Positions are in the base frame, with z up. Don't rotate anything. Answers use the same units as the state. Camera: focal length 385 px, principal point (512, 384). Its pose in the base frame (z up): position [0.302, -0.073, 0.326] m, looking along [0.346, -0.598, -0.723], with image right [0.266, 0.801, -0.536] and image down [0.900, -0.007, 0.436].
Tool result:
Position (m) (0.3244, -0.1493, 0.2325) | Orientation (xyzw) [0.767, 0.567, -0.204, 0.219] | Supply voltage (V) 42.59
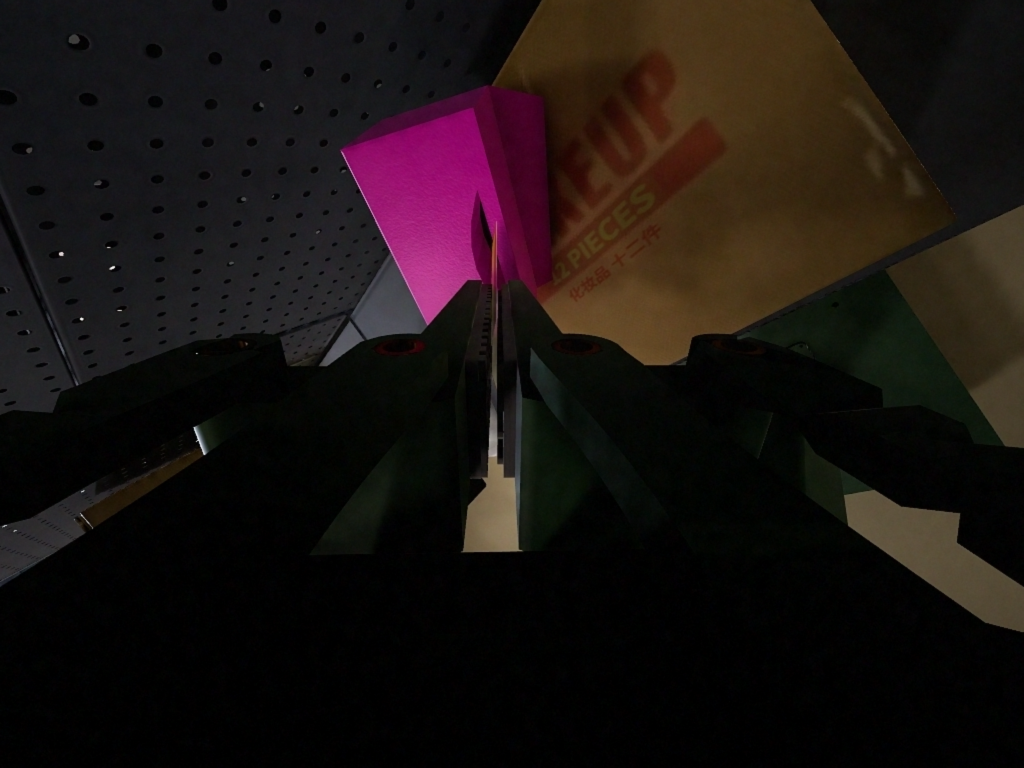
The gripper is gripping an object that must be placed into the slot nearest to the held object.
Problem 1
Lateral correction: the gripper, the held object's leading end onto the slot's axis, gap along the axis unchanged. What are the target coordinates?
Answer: (0.3177, -0.1531, 0.2372)
